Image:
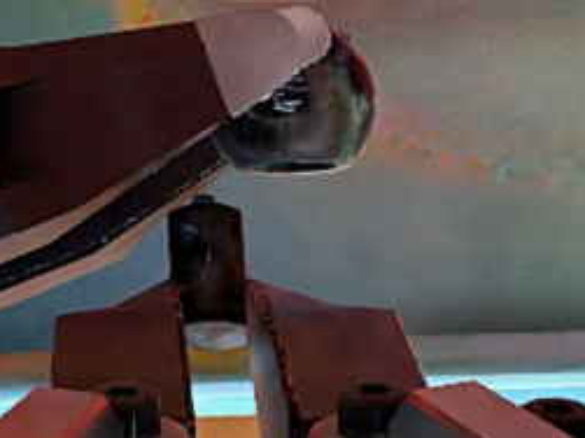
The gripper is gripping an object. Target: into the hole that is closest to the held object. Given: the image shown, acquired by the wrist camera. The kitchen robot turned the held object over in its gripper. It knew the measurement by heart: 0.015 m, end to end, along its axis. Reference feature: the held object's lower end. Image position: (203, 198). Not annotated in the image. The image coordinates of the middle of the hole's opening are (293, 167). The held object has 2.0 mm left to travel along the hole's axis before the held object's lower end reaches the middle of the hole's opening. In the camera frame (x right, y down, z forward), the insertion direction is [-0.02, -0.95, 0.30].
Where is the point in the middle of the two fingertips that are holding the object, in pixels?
(207, 293)
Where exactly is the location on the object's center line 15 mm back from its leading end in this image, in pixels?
(211, 333)
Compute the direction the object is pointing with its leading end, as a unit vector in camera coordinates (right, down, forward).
[0.00, -0.84, 0.55]
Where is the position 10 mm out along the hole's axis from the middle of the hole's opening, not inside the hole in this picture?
(299, 265)
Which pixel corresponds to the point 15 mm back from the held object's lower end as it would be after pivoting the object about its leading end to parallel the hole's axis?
(210, 340)
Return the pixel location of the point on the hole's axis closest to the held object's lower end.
(294, 186)
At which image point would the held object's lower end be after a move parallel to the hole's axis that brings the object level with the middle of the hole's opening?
(202, 180)
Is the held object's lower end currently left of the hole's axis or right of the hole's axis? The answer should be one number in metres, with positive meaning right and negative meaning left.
-0.0098
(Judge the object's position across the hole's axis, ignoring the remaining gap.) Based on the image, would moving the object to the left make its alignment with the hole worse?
Yes
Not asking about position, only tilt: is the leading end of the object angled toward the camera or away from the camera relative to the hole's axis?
Away
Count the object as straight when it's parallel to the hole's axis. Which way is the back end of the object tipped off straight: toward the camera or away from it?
The back end is tipped toward the camera.
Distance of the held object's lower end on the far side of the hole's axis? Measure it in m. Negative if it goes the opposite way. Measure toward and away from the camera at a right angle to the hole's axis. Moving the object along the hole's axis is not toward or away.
0.0084
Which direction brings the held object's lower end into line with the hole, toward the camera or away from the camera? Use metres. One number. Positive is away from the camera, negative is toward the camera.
-0.0084
